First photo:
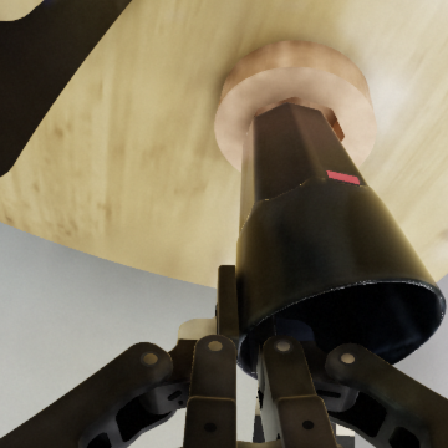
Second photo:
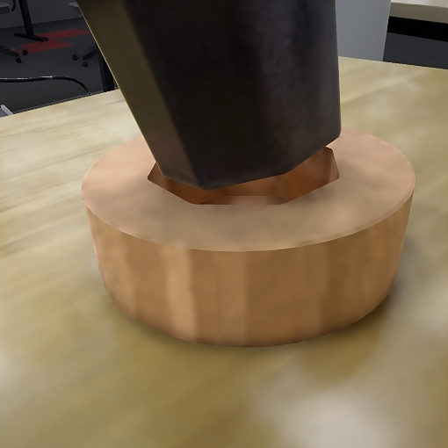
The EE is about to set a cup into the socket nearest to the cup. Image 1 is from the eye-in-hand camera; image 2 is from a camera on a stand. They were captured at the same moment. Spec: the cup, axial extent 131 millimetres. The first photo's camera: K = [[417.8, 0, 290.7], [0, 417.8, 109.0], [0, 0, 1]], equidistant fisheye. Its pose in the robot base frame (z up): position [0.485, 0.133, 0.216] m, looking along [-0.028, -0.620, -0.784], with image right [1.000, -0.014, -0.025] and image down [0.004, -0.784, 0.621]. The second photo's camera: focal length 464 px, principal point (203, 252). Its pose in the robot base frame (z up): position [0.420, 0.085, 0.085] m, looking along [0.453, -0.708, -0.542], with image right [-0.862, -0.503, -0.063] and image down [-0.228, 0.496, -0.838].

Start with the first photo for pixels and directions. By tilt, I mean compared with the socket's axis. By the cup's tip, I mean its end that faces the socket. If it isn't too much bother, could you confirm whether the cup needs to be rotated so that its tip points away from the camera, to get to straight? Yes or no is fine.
No
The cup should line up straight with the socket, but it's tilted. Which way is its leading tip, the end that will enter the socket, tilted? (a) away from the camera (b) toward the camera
a
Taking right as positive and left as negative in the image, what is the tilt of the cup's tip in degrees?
-10°
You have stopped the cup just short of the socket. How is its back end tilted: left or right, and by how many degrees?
Right, 10°
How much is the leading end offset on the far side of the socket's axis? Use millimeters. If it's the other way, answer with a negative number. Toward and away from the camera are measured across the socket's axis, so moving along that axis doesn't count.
-3.2
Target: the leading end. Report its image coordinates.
(288, 141)
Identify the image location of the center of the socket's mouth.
(295, 136)
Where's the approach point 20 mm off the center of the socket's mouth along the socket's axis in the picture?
(294, 160)
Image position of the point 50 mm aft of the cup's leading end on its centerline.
(303, 197)
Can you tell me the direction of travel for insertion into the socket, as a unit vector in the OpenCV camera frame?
[0.02, -0.62, 0.78]
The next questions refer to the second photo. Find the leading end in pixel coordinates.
(249, 143)
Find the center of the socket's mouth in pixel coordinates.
(242, 163)
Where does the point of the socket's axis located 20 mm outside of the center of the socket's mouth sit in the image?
(241, 96)
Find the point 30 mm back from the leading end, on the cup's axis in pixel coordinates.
(221, 36)
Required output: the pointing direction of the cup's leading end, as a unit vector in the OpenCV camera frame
[0.29, 0.78, 0.55]
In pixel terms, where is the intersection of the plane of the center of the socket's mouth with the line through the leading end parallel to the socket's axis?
(249, 169)
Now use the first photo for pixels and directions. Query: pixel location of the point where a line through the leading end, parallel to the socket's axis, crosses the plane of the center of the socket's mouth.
(288, 132)
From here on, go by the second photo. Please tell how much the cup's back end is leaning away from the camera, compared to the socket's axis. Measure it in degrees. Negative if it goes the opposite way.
-3
